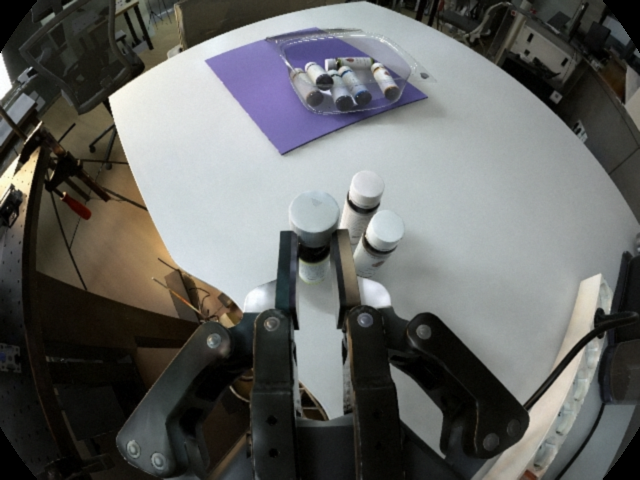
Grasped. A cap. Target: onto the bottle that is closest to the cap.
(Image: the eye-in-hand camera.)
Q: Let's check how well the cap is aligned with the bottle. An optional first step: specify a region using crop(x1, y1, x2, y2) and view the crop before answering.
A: crop(260, 200, 370, 310)
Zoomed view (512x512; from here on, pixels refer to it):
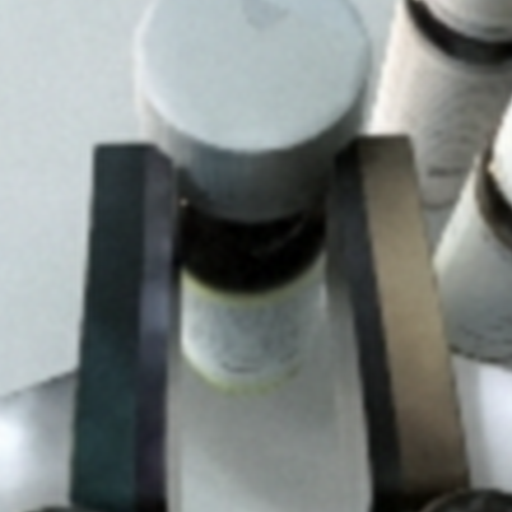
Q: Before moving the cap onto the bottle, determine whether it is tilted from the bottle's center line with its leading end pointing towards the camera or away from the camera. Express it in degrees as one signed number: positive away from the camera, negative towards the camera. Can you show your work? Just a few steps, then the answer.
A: If it were straight, the cap would be seen about 26° from end-on
It's seen about 29° from end-on
Its rear end leans 29 - 26 = 3° away from the camera, so its leading end points towards the camera
So: -3
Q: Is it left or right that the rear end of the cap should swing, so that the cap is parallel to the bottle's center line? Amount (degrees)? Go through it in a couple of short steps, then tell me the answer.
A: Leading end at [250, 122]
10 mm back along its center line: [251, 68]
If it were straight, that would be at [251, 73]
The difference has a component of 0.5 px right
At about 11.12 px/mm, that's 0.5 / 11.12 = 0.0 mm
Its rear end leans asin(0.0 / 10) = 0° that way
So: 0°
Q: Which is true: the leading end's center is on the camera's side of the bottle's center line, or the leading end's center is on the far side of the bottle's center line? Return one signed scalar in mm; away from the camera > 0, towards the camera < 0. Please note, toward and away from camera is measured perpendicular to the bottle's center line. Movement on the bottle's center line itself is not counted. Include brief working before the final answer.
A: Leading end at [250, 122], bottle at [246, 180]
Gap along the axis ≈ 31.5 mm
Pushed straight on, it lands at [249, 234]
Its miss has a component of 53.6 px towards the camera
Scale that way ≈ 7.57 px/mm
Offset = 53.6 / 7.57 = 7.1 mm
So: -7.1
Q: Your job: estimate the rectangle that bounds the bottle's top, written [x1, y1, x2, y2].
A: [182, 122, 310, 241]
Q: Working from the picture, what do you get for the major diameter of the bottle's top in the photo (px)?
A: 129 px
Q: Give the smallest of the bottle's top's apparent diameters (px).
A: 118 px
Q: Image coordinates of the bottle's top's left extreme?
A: [181, 180]
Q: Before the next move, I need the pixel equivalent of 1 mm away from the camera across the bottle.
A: 7.4
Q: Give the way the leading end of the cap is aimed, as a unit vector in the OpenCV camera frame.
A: [-0.03, 0.44, 0.90]
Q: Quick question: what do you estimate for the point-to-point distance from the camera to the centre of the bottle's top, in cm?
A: 14.7 cm
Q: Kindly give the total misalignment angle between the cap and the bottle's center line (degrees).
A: 3°
